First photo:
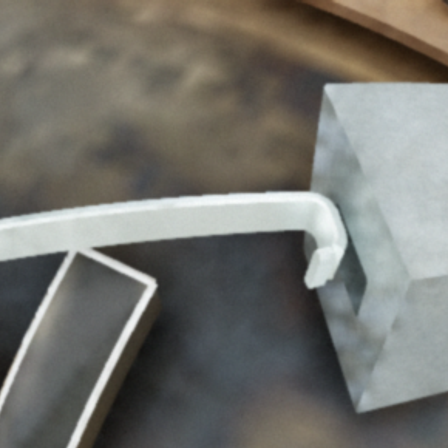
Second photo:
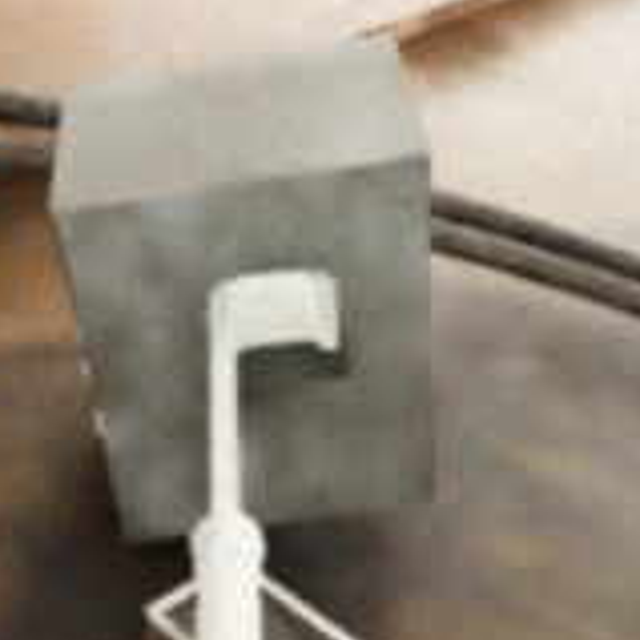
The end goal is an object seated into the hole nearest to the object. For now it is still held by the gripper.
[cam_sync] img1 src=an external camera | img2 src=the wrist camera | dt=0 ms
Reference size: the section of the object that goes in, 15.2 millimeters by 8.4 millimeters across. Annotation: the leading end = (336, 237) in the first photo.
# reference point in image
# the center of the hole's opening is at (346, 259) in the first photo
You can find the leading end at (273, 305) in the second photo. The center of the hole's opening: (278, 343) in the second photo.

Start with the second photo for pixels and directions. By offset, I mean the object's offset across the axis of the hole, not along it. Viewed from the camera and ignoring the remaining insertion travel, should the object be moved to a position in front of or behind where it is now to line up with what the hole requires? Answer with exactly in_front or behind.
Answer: behind
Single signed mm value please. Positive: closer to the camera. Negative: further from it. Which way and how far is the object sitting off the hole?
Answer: 6.5
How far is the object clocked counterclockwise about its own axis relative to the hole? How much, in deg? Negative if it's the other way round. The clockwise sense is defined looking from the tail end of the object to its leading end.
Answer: -1
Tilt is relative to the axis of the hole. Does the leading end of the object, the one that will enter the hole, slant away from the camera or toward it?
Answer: away
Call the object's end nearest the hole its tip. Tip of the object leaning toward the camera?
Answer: No
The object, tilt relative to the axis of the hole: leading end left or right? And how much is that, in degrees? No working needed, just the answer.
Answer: 0 degrees
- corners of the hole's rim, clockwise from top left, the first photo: (336, 200), (367, 281), (356, 319), (329, 242)
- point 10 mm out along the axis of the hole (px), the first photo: (293, 267)
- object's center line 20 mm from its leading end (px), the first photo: (220, 244)
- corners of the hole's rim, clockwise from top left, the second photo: (201, 310), (347, 288), (352, 376), (214, 395)
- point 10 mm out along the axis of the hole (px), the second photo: (283, 383)
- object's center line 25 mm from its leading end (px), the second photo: (280, 379)
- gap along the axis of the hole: 0.27 cm
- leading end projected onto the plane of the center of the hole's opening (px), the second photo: (272, 295)
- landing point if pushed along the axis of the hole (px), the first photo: (351, 235)
